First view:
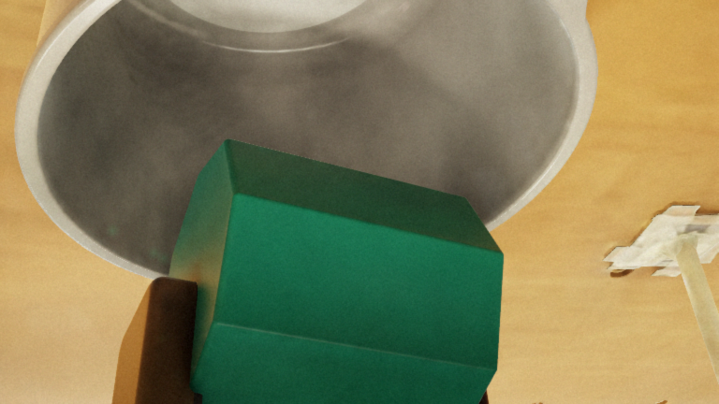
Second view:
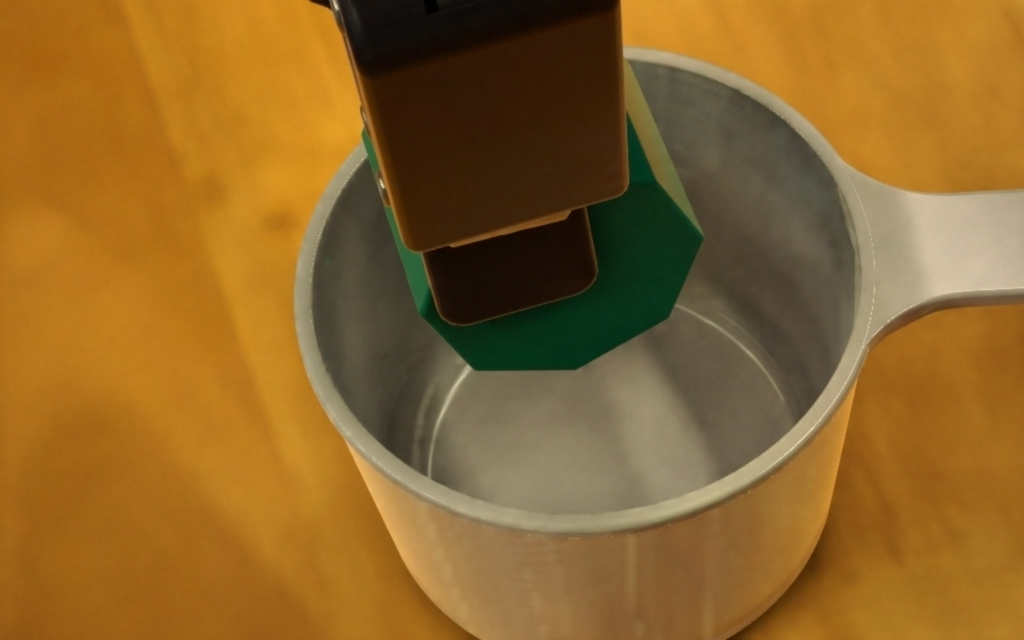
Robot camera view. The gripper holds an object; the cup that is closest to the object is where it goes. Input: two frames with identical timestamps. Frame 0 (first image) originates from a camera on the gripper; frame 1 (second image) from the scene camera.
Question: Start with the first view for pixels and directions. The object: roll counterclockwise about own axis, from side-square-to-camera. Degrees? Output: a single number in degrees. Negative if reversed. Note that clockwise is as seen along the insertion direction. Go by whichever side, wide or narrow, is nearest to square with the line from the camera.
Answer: -20
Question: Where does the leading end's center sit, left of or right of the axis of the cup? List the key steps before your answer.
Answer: Leading end at (333, 184), cup at (320, 154)
Gap along the axis ≈ 6.0 mm
Pushed straight in, it lands at (327, 153)
Its miss has a component of 7.2 px right
Scale that way ≈ 6.52 px/mm
Offset = 7.2 / 6.52 = 1.1 mm
Answer: Right
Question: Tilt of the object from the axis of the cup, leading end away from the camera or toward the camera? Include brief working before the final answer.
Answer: If it were straight, the object would be seen about 54° from end-on
It's seen about 70° from end-on
Its back end leans 70 - 54 = 16° away from the camera, so its leading end points toward the camera
Answer: Toward
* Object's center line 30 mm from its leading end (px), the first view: (309, 387)
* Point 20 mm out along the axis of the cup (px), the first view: (340, 265)
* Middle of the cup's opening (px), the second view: (584, 272)
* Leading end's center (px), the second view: (586, 254)
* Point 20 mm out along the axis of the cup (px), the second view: (574, 193)
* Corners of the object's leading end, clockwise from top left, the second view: (500, 197), (606, 136), (679, 315), (566, 378)
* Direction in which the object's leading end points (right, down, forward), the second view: [0.45, 0.51, 0.73]
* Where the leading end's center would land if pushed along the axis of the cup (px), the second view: (589, 276)
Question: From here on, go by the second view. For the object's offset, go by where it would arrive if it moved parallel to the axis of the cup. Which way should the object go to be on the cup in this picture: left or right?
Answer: left
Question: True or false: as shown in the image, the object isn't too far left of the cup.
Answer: True
